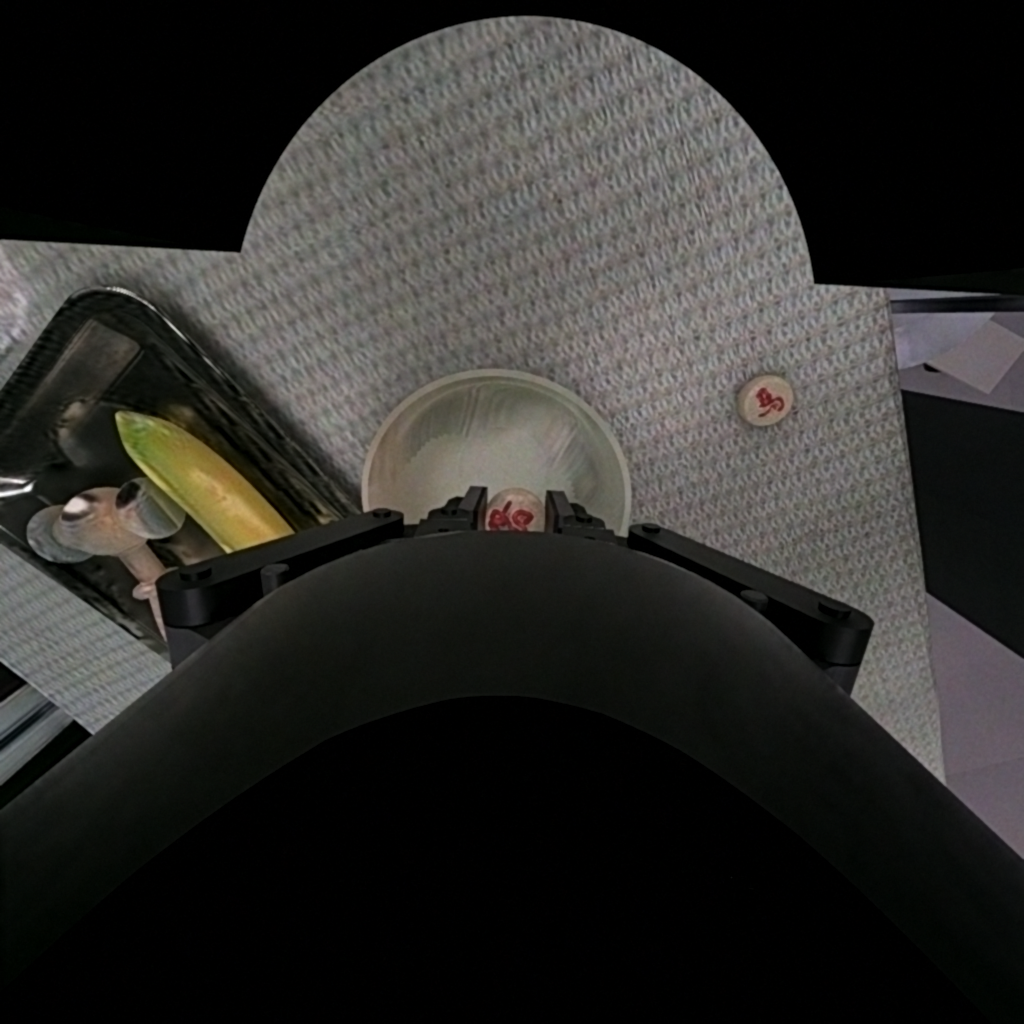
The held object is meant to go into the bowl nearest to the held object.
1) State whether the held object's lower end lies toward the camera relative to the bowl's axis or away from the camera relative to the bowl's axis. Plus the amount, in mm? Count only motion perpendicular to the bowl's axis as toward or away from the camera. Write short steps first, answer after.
Leading end at [515, 514], bowl at [495, 509]
Gap along the axis ≈ 15.7 mm
Pushed straight in, it lands at [516, 499]
Its miss has a component of 12.2 px toward the camera
Scale that way ≈ 2.05 px/mm
Offset = 12.2 / 2.05 = 6.0 mm
Final answer: toward, 6.0 mm
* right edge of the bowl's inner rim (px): [621, 523]
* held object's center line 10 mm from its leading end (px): [515, 523]
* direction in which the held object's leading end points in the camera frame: [0.02, -0.35, 0.94]
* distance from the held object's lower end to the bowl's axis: 10.6 mm
